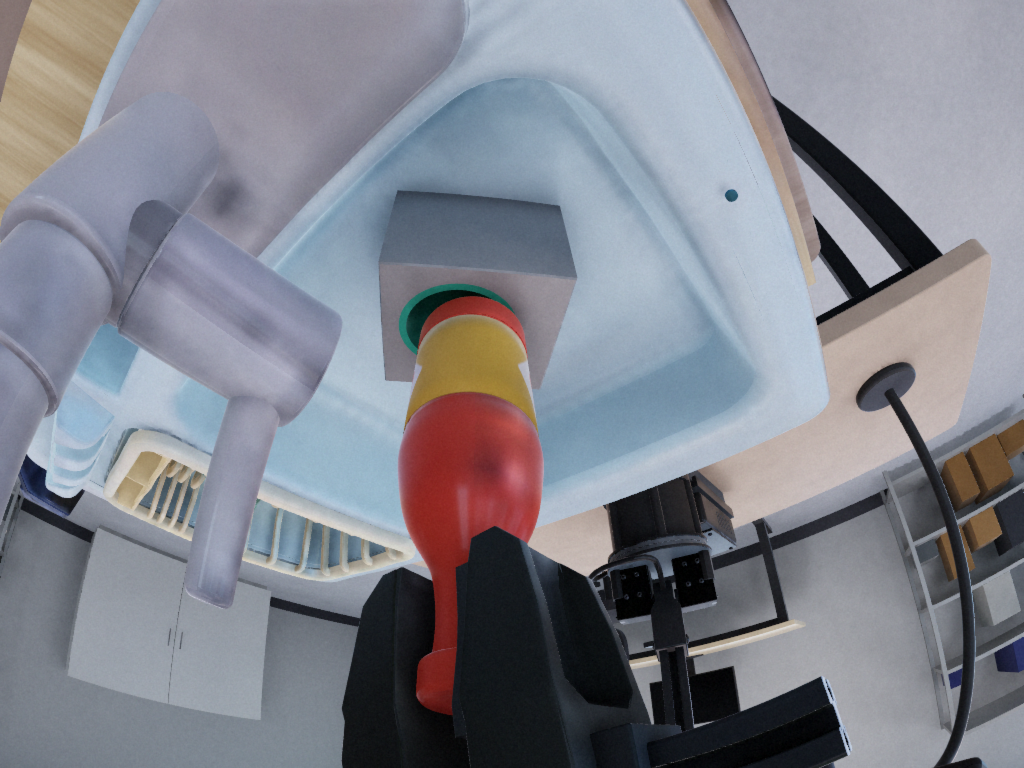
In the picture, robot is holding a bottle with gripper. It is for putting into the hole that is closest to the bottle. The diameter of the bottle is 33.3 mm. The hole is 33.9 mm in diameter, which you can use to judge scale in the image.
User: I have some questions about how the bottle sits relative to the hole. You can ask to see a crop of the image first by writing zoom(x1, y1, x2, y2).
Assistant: zoom(300, 170, 730, 600)
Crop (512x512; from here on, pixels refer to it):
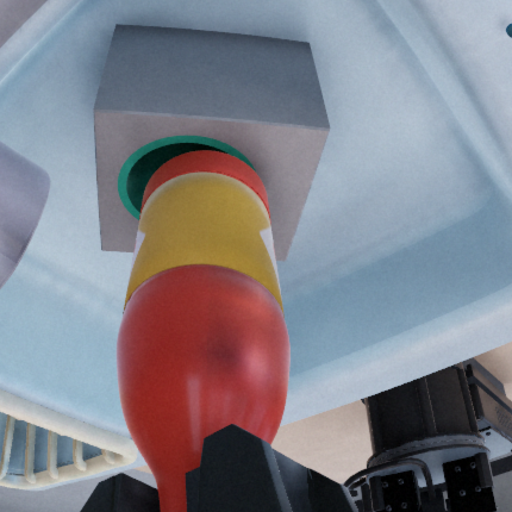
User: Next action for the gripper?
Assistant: Swing the bottle's tail end 15 degrees away from the viewer, pivoting on its leading end. Move the bottle 4.7 mm to the left. Then guide it straight in.
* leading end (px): (205, 203)
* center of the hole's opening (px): (188, 189)
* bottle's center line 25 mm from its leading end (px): (204, 260)
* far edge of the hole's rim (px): (188, 229)
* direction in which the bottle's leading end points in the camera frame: [-0.06, -0.60, 0.80]
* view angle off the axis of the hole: 46 degrees
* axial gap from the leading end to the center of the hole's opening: 5.5 mm
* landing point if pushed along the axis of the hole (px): (205, 189)
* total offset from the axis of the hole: 4.7 mm
